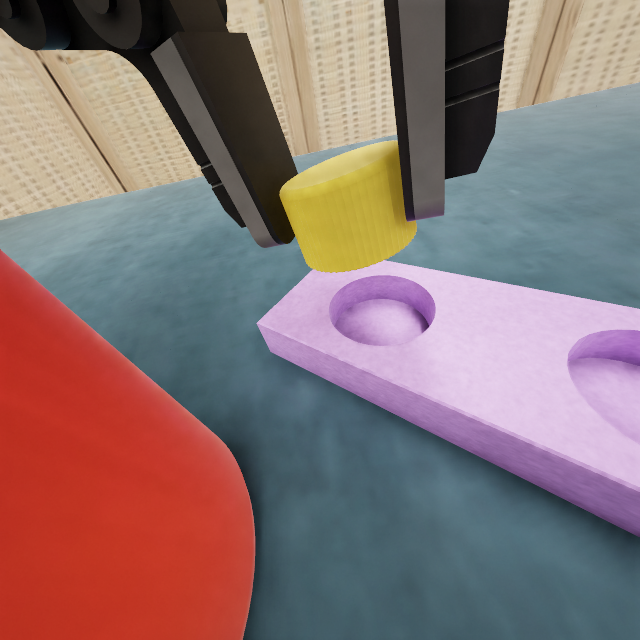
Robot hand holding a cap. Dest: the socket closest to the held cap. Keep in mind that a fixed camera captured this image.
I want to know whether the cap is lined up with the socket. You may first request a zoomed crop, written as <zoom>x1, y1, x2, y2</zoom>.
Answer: <zoom>230, 60, 540, 370</zoom>
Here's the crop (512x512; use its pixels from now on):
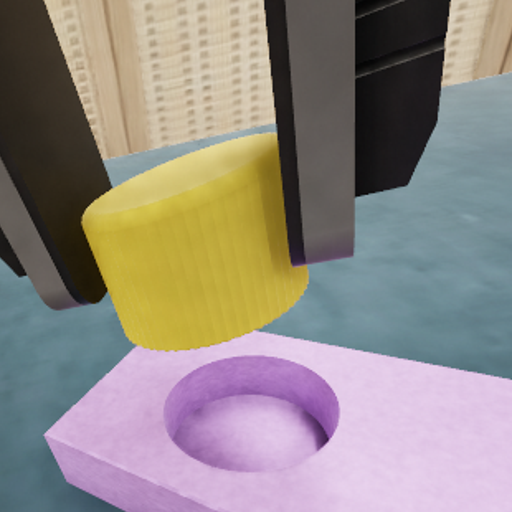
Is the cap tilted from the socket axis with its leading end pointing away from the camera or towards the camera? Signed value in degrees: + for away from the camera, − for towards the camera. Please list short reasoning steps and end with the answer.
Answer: If it were straight, the cap would be seen about 62° from end-on
It's seen about 66° from end-on
Its top leans 66 - 62 = 4° away from the camera, so its leading end points towards the camera
Final answer: -4
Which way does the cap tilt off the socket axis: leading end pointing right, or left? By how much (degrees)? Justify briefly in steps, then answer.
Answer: Leading end at (211, 300)
10 mm back along its center line: (194, 238)
If it were straight, that would be at (206, 237)
The difference has a component of 11.8 px left
At about 6.97 px/mm, that's 11.8 / 6.97 = 1.7 mm
Its top leans asin(1.7 / 10) = 10° that way, so its leading end points right
Final answer: 10° right
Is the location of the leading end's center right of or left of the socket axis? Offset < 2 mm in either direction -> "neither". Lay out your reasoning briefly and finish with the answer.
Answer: Leading end at (211, 300), socket at (247, 405)
Gap along the axis ≈ 21.4 mm
Pushed straight in, it lands at (218, 400)
Its miss has a component of 28.8 px left
Scale that way ≈ 5.28 px/mm
Offset = 28.8 / 5.28 = 5.5 mm
Final answer: left
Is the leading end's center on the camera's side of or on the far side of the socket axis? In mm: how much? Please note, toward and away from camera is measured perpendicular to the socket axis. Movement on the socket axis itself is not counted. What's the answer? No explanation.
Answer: 1.9 mm to the far side
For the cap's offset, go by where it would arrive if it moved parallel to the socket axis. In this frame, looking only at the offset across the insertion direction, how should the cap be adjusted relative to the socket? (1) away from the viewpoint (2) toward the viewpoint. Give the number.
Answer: 2
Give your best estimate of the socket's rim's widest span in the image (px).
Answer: 177
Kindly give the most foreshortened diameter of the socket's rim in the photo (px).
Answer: 116
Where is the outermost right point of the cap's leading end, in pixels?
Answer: (307, 274)
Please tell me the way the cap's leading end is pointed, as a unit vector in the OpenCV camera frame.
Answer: [0.33, 0.73, 0.60]
